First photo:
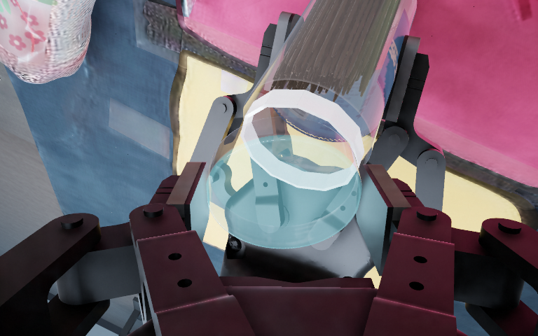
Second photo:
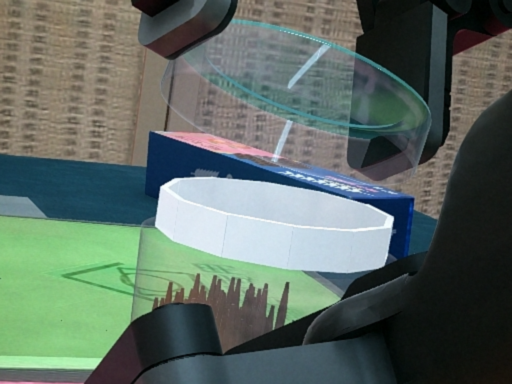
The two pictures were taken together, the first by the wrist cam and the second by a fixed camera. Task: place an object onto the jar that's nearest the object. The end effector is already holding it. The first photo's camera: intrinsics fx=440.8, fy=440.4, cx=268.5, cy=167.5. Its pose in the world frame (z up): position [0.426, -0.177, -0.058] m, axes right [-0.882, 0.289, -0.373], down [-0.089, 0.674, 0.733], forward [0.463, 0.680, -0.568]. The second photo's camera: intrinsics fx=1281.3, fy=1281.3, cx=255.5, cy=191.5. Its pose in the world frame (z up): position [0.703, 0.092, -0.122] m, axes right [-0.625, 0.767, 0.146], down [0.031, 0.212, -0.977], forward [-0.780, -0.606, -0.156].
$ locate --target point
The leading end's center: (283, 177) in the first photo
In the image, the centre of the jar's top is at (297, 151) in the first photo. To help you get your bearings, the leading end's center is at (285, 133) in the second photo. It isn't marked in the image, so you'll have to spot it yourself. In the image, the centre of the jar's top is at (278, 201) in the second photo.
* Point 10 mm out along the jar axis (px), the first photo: (288, 170)
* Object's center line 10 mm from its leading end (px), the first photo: (283, 196)
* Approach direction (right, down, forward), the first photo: [0.37, -0.73, 0.57]
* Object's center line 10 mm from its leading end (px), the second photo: (301, 88)
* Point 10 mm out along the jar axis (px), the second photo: (285, 153)
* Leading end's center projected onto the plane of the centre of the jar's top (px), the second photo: (275, 200)
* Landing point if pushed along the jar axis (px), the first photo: (295, 150)
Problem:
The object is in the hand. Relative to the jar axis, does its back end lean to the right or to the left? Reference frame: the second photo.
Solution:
Right
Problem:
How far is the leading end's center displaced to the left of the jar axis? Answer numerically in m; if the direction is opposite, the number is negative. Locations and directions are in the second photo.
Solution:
0.001
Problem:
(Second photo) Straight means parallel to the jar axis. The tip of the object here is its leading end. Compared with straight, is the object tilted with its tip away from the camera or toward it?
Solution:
It's tilted with its tip toward the camera.
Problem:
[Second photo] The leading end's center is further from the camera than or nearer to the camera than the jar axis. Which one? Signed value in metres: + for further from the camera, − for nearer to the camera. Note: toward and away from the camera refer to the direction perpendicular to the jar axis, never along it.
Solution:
0.000
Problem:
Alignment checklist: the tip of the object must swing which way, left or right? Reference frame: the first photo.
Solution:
right
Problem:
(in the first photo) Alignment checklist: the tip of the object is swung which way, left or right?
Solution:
left
